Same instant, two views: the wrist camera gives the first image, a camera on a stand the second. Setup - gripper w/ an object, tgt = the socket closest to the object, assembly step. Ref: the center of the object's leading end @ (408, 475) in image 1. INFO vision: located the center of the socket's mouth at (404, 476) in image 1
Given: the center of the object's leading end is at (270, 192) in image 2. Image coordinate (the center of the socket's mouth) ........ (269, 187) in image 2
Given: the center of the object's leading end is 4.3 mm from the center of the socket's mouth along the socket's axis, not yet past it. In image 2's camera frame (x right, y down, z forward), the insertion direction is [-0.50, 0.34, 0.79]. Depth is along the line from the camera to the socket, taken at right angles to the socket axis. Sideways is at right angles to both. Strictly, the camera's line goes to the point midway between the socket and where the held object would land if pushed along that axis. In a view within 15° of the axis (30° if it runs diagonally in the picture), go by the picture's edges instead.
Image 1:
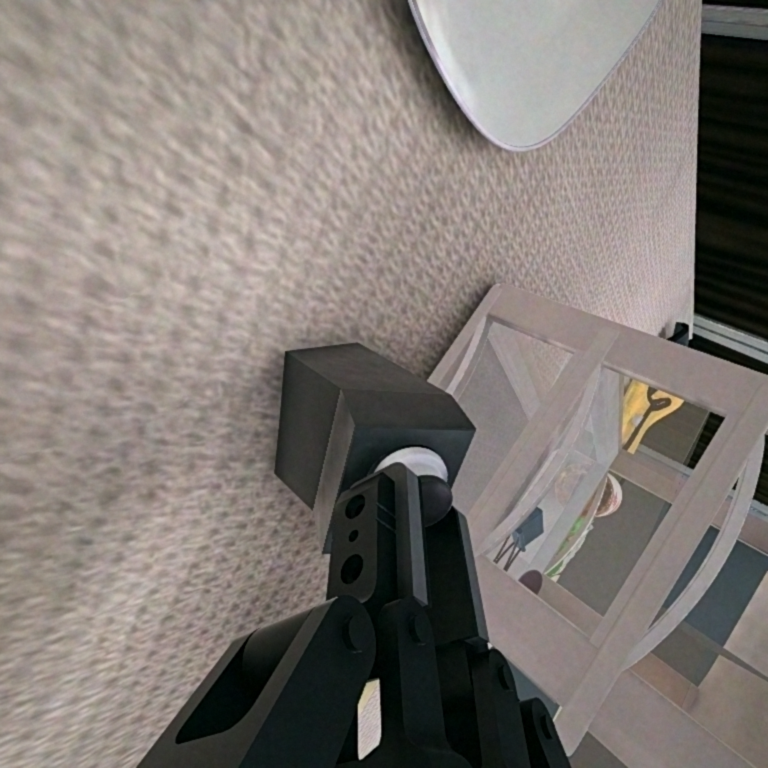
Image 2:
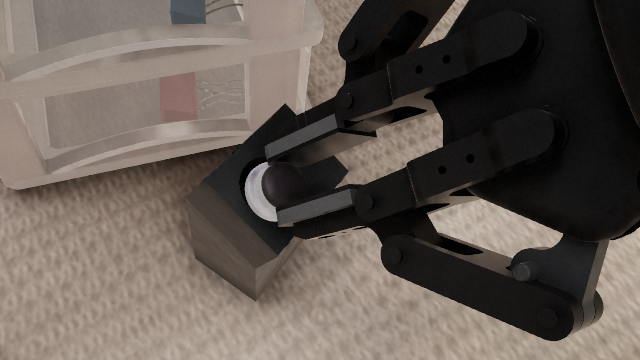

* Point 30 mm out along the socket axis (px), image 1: (440, 554)
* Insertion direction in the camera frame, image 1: [-0.28, -0.52, 0.80]
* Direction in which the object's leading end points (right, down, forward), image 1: [-0.22, -0.49, 0.84]
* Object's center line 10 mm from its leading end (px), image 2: (283, 186)
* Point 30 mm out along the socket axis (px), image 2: (306, 159)
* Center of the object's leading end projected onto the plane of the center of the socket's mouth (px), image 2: (265, 196)
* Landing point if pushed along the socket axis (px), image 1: (403, 466)
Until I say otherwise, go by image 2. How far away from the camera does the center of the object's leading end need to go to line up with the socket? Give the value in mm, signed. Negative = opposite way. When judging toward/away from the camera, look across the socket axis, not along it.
+3.9
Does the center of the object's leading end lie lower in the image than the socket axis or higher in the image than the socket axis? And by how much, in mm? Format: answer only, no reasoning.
2.1 mm lower
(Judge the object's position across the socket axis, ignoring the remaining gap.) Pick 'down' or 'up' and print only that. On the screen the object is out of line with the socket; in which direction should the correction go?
up
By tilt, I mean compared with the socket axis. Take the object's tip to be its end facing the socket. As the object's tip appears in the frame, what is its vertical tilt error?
Tip tilted up
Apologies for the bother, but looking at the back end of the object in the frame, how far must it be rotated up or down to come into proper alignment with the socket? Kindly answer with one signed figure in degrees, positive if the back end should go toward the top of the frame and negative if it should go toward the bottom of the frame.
+4°
